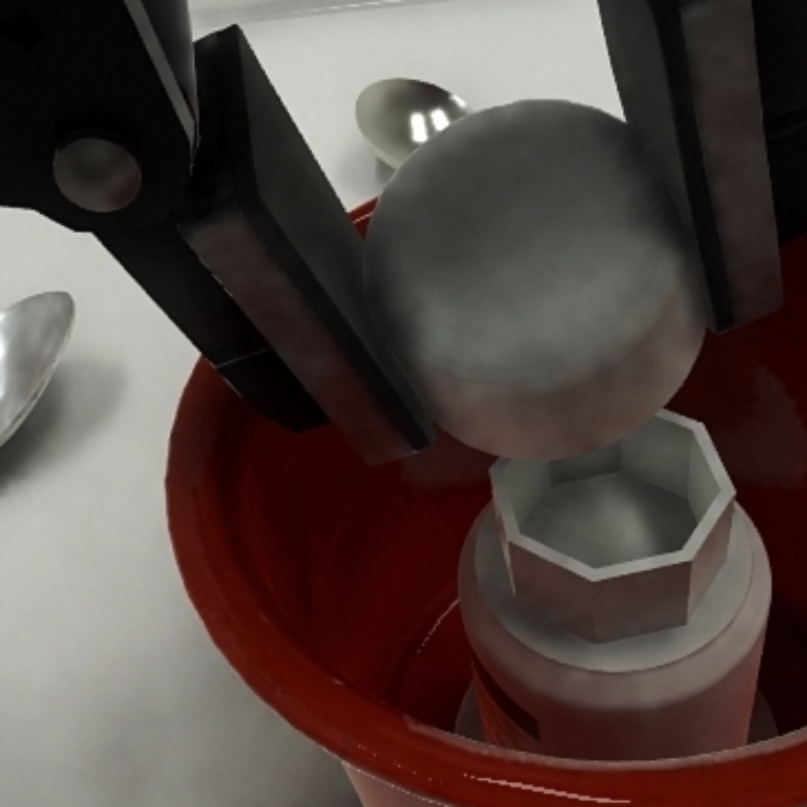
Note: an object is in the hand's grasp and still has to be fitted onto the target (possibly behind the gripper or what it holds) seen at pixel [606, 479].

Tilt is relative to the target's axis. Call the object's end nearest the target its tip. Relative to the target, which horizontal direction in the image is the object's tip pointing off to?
Right

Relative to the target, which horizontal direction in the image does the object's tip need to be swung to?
Left

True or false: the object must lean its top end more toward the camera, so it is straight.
False
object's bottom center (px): (545, 309)
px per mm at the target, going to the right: 9.3

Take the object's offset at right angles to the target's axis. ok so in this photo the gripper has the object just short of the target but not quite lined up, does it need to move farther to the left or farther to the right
farther to the right

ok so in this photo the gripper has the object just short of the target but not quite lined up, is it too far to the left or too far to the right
too far to the left

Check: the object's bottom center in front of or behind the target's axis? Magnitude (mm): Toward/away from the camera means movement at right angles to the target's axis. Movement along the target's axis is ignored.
8 mm behind

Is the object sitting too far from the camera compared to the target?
Yes
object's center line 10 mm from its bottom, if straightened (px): (540, 228)
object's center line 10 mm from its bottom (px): (525, 262)
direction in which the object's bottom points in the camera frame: [0.27, 0.30, 0.91]
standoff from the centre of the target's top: 17 mm
